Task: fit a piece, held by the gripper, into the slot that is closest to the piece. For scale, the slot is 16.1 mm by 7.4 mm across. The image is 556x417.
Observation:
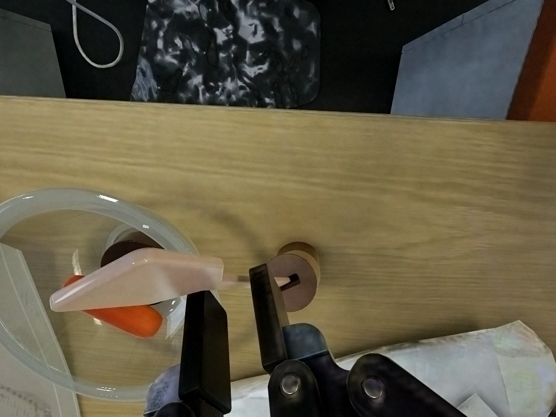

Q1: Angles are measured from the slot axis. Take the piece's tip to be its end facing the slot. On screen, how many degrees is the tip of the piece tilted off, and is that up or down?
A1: 9°, down
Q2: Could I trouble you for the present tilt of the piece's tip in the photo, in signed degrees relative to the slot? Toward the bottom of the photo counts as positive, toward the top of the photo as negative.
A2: +9°
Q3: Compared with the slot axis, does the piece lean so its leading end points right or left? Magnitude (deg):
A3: Right, 3°
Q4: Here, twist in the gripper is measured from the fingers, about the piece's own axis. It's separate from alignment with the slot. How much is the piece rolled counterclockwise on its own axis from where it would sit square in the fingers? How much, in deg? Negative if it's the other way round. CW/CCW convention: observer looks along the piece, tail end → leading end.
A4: +5
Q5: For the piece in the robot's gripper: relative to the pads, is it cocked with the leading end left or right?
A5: Right
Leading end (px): (282, 282)
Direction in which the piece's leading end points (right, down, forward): [0.24, 0.25, 0.94]
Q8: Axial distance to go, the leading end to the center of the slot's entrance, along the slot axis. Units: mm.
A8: Can't tell exactly when looking along the axis: about 0 to 7 mm. A side view would help.
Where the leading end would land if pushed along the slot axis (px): (283, 281)
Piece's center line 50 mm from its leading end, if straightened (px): (264, 299)
